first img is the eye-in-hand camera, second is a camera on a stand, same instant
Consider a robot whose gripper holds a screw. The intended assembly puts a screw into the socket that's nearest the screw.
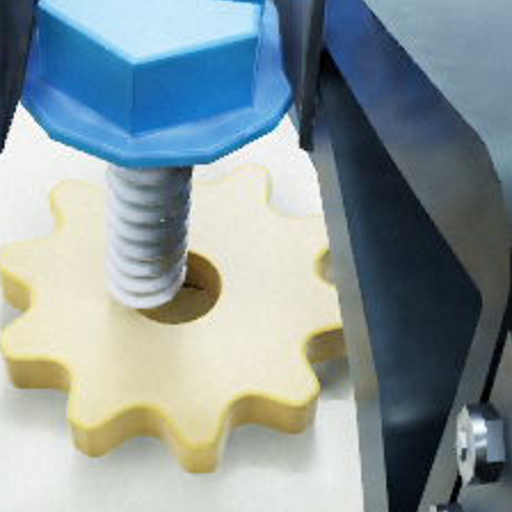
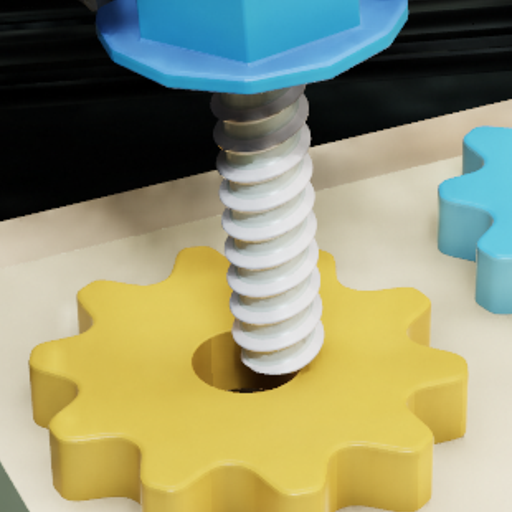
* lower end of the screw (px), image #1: (145, 281)
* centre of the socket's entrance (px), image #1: (174, 285)
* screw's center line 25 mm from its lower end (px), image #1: (148, 173)
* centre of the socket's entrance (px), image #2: (247, 359)
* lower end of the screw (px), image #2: (280, 352)
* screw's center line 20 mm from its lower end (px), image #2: (269, 216)
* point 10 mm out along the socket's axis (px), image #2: (245, 291)
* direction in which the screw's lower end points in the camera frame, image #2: [0.09, 0.82, 0.57]
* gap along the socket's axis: 1 mm
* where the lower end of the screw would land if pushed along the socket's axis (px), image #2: (281, 358)
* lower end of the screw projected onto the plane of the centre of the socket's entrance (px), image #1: (145, 284)
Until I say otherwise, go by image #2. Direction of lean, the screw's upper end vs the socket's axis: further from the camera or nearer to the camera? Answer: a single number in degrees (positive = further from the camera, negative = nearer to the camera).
-2
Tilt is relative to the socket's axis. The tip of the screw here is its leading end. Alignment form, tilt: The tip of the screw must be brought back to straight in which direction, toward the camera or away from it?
The tip must be brought back 2° toward the camera.
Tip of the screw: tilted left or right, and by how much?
Right by 3°
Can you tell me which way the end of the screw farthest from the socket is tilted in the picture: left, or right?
Left
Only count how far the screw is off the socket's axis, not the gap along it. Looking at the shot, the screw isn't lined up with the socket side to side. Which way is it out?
Right
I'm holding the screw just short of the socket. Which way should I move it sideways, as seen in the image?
Left.
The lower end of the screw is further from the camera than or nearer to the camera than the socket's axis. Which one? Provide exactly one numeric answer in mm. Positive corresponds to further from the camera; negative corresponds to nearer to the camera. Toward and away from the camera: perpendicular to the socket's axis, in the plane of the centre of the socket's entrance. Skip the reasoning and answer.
0
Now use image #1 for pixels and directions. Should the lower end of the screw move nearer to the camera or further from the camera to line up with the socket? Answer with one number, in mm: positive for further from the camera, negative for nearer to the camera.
0
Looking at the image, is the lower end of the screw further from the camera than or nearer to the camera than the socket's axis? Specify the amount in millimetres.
0 mm
